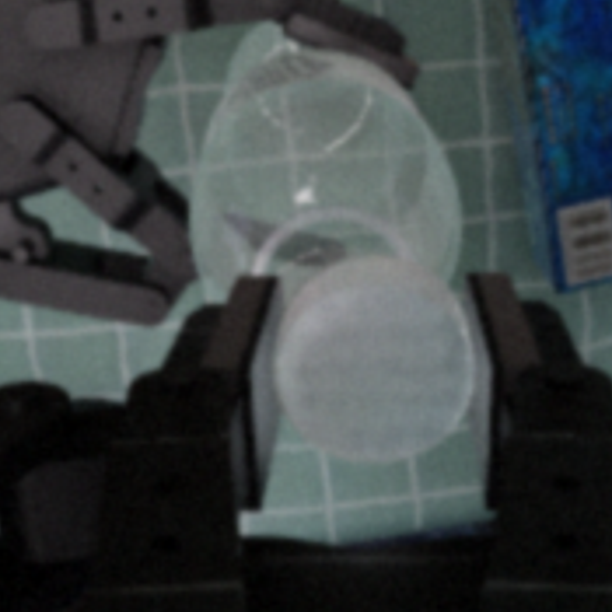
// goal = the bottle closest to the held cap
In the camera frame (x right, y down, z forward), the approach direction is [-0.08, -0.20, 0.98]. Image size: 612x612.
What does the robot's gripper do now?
Swing the held cap's rear end 5 deg to the right, pivoting on its leading end. Shift the held cap 4.8 mm to the left. Then push it straight on.
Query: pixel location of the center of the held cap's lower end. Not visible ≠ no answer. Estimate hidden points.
[373, 342]
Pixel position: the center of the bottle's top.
[339, 317]
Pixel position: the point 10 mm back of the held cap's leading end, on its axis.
[373, 369]
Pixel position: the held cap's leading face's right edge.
[467, 329]
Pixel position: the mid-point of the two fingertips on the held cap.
[374, 346]
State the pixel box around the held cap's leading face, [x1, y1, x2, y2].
[278, 253, 468, 424]
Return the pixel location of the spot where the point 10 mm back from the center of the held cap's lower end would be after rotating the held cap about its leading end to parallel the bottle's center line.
[378, 370]
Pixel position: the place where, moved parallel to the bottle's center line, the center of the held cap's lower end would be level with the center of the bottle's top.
[367, 315]
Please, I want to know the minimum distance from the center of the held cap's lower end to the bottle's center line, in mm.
4.9 mm
